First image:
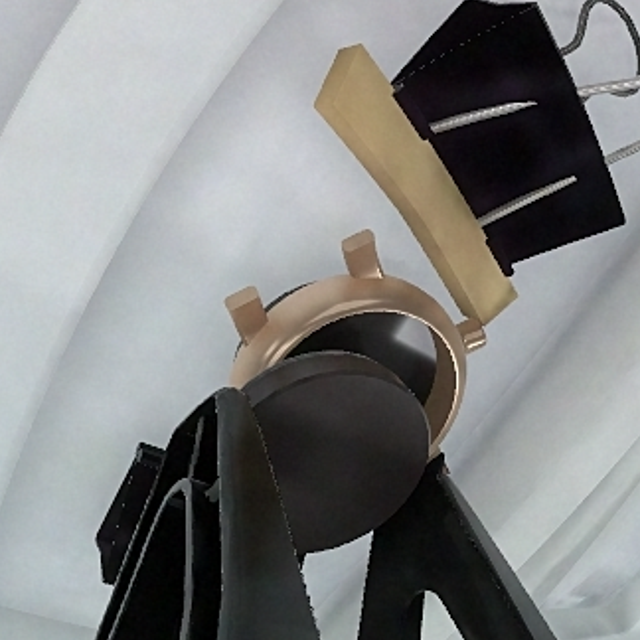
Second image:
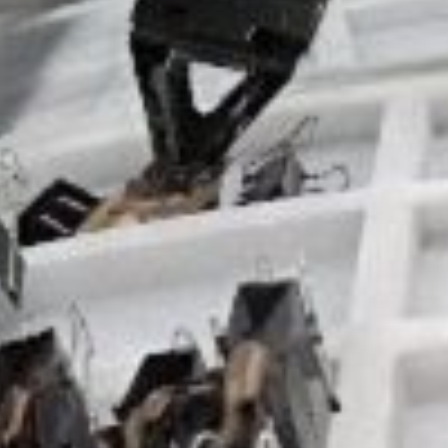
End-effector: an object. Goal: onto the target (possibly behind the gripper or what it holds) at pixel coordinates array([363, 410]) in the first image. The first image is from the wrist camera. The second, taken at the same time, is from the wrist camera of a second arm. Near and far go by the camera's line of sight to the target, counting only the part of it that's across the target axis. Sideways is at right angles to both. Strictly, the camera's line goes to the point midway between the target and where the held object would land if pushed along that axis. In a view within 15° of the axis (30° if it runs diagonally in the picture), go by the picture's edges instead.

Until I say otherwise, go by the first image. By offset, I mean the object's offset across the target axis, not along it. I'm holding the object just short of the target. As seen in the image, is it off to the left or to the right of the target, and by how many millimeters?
To the left, 9.8 mm

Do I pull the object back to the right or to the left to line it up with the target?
right
